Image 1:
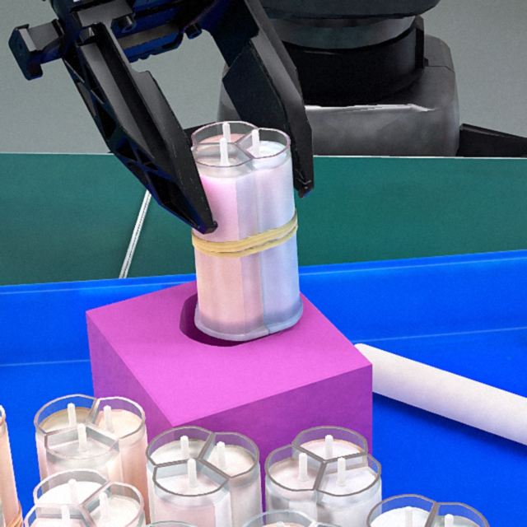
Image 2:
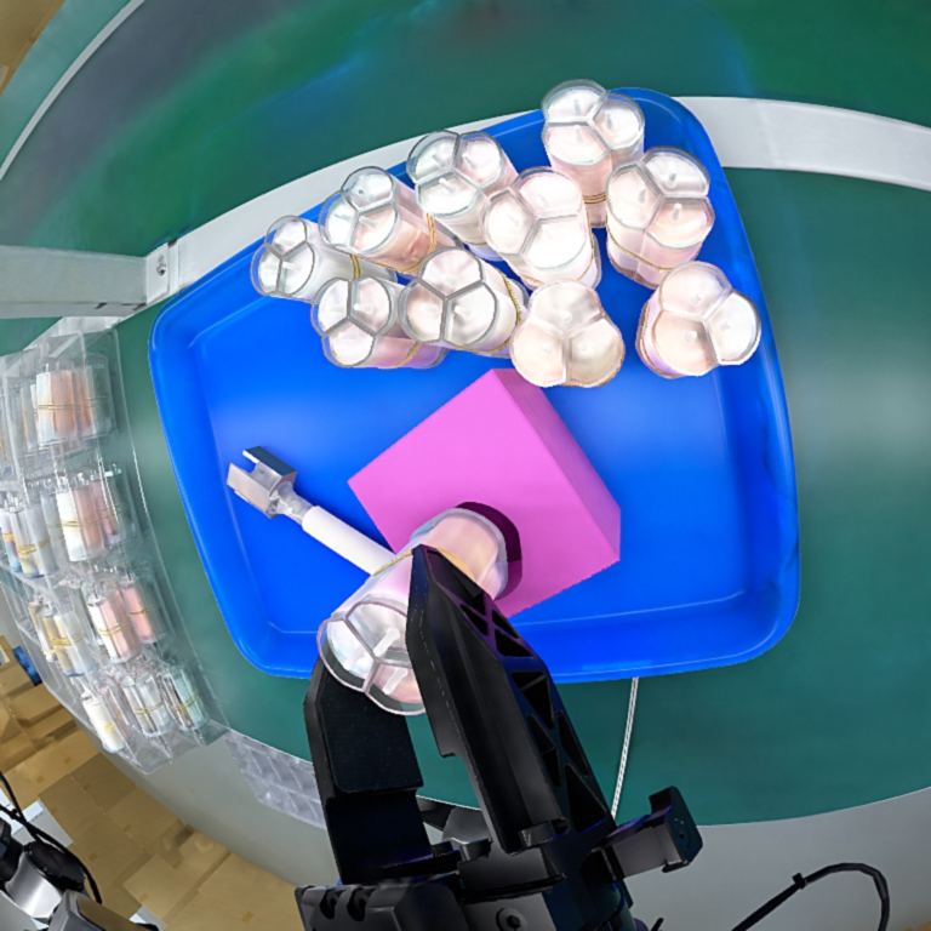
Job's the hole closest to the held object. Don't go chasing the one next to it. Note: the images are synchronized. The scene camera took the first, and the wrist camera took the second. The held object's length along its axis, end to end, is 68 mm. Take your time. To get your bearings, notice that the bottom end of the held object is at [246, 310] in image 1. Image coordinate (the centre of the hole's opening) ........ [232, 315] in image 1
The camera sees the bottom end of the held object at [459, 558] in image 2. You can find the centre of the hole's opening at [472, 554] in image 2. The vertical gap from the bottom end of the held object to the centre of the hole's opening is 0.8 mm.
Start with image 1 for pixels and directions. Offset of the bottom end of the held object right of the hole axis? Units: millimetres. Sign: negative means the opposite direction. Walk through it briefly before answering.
Leading end at [246, 310], hole at [232, 315]
Gap along the axis ≈ 0.8 mm
Pushed straight in, it lands at [246, 312]
Its miss has a component of 14.5 px right
Scale that way ≈ 2.91 px/mm
Offset = 14.5 / 2.91 = 5.0 mm
=> +5.0
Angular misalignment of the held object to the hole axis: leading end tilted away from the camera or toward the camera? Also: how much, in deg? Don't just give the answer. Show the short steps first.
If it were straight, the held object would be seen about 58° from end-on
It's seen about 58° from end-on
Its back end leans 58 - 58 = 0°
=> 0 degrees
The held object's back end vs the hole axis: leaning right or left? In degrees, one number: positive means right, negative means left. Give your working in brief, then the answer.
Leading end at [246, 310]
50 mm back along its center line: [238, 181]
If it were straight, that would be at [241, 182]
The difference has a component of 3.2 px left
At about 3.05 px/mm, that's 3.2 / 3.05 = 1.0 mm
Its back end leans asin(1.0 / 50) = 1° that way, so its leading end points right
=> -1
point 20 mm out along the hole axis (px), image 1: [230, 265]
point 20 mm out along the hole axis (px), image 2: [453, 578]
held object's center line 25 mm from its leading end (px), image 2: [434, 590]
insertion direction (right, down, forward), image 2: [0.32, -0.20, 0.93]
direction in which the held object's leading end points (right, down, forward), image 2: [0.30, -0.22, 0.93]
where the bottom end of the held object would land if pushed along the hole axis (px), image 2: [460, 557]
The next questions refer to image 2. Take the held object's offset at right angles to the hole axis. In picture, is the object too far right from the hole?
No
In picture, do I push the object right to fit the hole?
Yes
